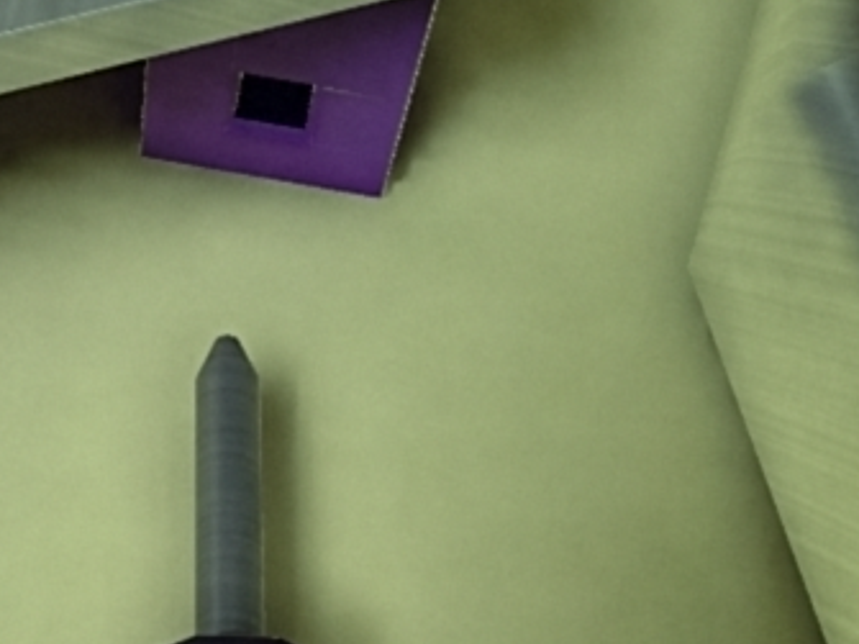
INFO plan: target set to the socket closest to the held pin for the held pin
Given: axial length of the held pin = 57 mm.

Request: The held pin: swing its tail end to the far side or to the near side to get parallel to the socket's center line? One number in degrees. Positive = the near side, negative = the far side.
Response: -5.8

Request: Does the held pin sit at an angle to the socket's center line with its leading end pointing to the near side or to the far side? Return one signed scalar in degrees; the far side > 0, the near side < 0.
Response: 5.8

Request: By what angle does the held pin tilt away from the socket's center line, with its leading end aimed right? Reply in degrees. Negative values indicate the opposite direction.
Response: -9.5

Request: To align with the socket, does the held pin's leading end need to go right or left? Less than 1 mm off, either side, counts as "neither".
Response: neither

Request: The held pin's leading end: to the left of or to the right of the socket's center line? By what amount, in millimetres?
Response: 0 mm

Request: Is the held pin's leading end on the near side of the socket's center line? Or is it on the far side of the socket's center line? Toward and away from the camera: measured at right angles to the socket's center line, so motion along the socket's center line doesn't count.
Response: Near side

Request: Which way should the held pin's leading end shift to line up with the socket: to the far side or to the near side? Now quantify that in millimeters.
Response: Far side, 2 mm

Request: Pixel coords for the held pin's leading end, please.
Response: (226, 339)

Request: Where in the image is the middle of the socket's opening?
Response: (272, 106)

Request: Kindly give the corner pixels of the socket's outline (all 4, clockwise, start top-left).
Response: (239, 76), (312, 88), (304, 136), (234, 124)

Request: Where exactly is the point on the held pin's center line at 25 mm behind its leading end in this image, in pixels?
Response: (229, 624)

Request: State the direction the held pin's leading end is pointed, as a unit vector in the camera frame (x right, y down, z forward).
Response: [0.02, -0.88, 0.48]

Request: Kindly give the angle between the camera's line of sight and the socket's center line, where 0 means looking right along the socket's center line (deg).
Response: 51.4°

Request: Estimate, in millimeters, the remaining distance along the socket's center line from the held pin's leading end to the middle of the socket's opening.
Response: 25 mm

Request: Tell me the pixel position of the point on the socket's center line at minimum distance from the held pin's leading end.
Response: (223, 354)

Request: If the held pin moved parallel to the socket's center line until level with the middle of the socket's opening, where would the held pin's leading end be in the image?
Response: (276, 88)

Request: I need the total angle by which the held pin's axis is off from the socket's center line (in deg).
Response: 11.1°

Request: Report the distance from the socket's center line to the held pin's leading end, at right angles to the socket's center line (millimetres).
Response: 2 mm
